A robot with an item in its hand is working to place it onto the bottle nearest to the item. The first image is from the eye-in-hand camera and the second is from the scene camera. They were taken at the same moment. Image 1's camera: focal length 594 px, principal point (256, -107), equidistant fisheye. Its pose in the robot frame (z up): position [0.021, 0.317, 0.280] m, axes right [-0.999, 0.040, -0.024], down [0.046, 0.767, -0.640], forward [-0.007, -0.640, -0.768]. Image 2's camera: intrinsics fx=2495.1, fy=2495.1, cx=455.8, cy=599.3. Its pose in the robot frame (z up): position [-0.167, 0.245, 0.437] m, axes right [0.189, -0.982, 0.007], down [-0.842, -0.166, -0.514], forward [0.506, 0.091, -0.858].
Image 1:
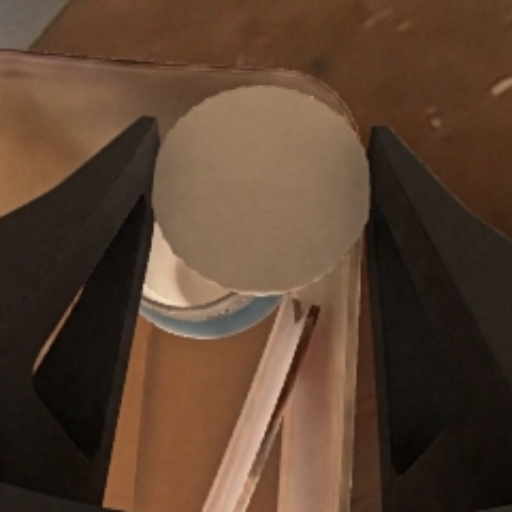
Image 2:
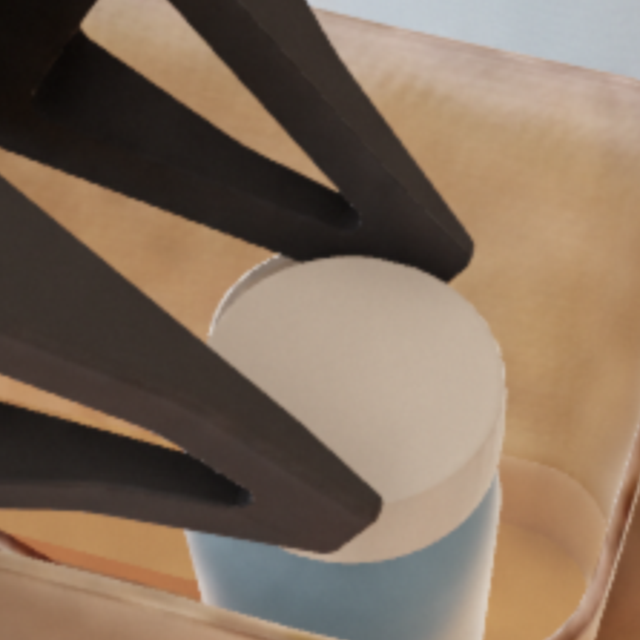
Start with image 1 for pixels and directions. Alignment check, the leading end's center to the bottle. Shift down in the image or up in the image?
down
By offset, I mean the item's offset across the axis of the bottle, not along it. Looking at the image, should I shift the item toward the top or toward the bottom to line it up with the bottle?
Shift it toward the bottom of the image.
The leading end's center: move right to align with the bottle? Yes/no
no
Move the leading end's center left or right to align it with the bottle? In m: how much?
left, 0.0159 m
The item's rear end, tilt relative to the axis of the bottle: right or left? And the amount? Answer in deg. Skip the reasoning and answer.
right, 0.8°
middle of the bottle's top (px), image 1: (182, 232)
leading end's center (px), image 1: (261, 198)
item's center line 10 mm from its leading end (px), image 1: (261, 188)
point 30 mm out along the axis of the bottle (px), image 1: (156, 208)
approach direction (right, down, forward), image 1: [0.02, 0.64, 0.77]
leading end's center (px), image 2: (352, 435)
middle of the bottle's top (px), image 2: (331, 338)
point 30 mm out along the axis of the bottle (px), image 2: (323, 199)
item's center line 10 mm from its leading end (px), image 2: (351, 393)
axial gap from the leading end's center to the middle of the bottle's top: 0.0010 m
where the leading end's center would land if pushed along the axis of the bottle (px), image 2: (352, 439)
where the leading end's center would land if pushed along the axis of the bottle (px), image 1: (261, 199)
